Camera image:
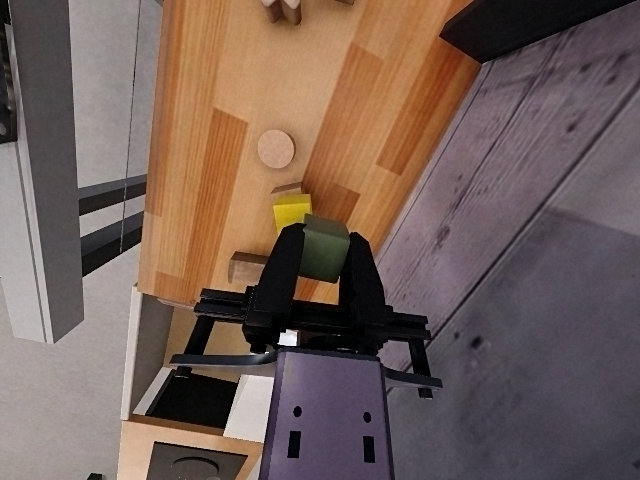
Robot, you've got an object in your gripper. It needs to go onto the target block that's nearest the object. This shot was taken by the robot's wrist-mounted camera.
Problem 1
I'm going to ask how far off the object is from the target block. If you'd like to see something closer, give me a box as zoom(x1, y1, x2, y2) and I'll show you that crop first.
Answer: zoom(260, 160, 390, 290)
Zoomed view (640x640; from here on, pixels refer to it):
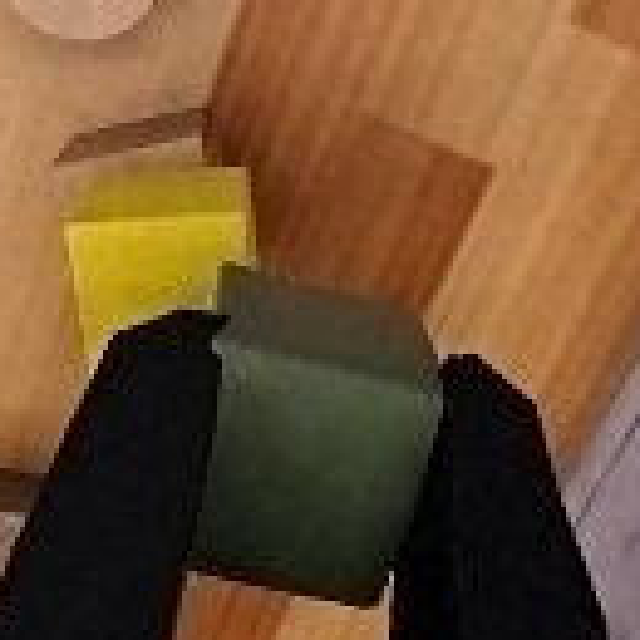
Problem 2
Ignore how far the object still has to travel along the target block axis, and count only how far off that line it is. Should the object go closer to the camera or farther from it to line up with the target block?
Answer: Farther
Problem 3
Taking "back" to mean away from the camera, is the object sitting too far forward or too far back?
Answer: too far forward
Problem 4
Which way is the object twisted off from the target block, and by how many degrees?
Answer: Clockwise, 20°
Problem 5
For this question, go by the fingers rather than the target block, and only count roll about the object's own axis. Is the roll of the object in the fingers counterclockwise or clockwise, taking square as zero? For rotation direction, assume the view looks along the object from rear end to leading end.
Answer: clockwise
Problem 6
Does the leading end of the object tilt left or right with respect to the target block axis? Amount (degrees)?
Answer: 0 degrees
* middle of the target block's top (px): (166, 305)
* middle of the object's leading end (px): (292, 383)
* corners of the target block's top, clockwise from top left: (61, 224), (248, 209), (264, 380), (91, 395)
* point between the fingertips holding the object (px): (303, 405)
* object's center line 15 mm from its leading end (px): (295, 435)
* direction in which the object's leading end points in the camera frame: [-0.03, -0.42, 0.91]
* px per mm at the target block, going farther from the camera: 6.1
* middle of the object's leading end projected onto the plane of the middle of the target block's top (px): (285, 301)
